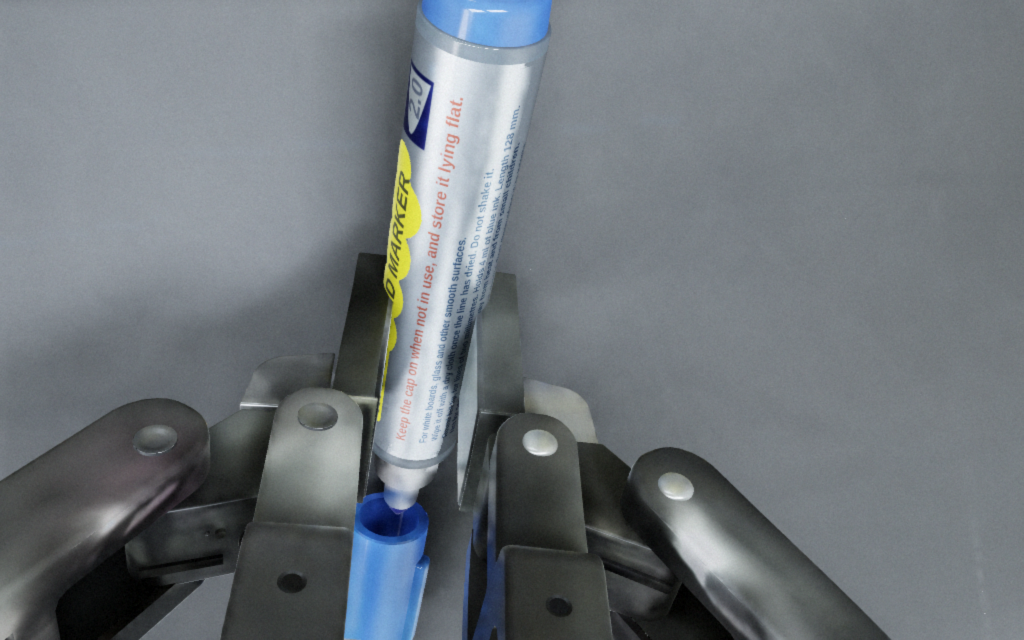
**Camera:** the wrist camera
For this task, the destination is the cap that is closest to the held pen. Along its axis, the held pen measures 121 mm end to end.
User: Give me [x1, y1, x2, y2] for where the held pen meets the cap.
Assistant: [300, 370, 500, 570]
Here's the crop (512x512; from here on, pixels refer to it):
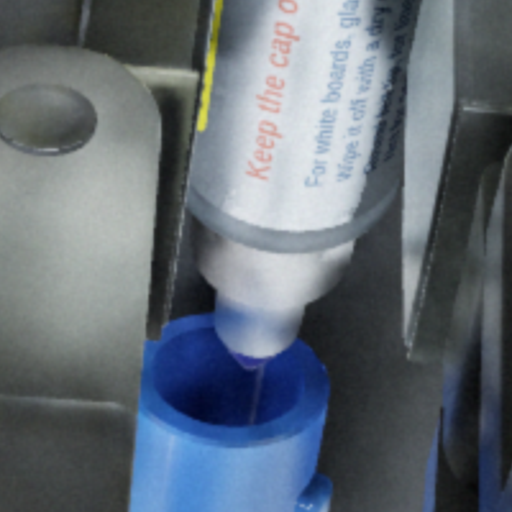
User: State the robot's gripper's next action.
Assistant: Swing the held pen's tail end 18° away from the camera, pivoting on its leading end. Then slide it straight in.
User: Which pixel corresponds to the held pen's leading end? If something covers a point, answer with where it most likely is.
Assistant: (249, 363)
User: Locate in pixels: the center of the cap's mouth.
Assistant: (228, 375)
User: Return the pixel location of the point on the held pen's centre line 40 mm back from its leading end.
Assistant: (304, 54)
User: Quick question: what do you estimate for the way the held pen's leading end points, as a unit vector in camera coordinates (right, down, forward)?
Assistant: [-0.19, 0.71, 0.67]
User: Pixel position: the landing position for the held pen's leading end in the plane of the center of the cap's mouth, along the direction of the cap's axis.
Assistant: (247, 378)
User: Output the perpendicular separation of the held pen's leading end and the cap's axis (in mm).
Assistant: 1.6 mm
